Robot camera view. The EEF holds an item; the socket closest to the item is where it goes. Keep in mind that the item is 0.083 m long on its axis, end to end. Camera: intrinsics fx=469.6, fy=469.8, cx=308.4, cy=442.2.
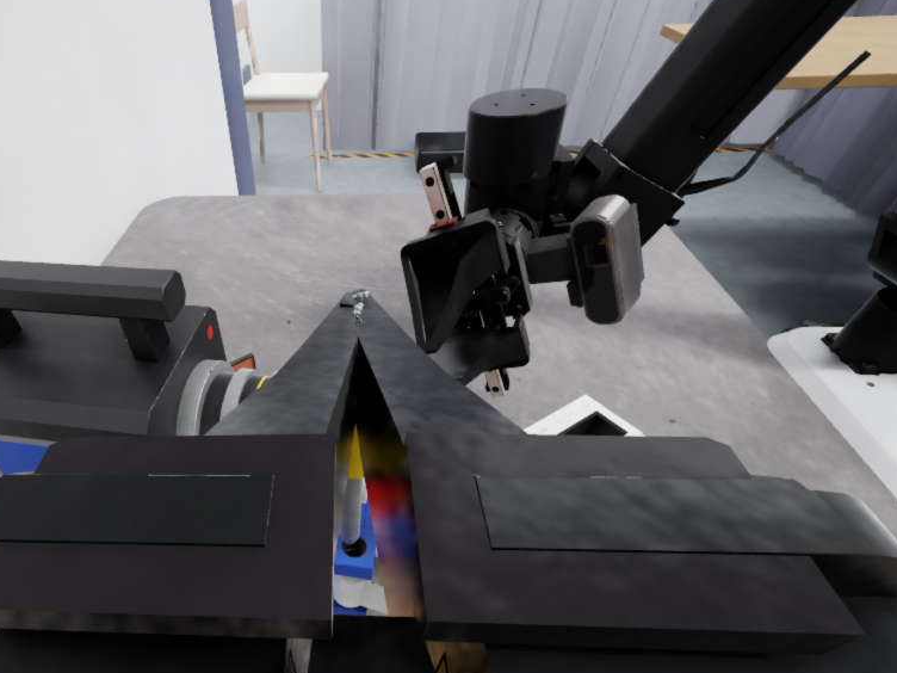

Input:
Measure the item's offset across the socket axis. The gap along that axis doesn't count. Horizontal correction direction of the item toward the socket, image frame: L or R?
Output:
R
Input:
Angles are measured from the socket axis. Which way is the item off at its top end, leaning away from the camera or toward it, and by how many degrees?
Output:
Toward the camera, 3°
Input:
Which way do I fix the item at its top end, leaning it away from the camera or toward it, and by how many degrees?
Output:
Away from the camera, 3°
